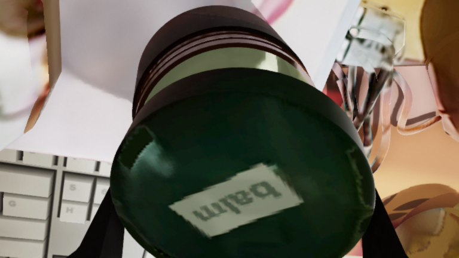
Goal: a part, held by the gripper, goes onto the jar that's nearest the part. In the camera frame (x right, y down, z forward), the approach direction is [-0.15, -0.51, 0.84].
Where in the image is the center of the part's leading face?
(241, 175)
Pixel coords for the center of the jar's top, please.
(231, 135)
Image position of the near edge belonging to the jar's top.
(205, 46)
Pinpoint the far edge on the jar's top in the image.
(250, 202)
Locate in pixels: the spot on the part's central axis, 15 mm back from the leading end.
(238, 208)
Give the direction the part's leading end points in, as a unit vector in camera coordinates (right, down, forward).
[0.09, -0.56, 0.82]
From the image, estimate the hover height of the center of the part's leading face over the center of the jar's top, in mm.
21 mm
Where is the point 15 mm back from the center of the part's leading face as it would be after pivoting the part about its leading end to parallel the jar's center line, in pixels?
(250, 205)
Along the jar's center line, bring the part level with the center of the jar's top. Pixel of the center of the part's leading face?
(232, 142)
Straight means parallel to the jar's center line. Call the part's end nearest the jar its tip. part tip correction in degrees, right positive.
-14.1
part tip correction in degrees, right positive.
-14.1
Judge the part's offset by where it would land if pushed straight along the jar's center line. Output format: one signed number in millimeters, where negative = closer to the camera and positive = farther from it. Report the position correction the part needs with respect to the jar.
-3
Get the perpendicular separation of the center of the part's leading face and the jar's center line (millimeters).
3 mm
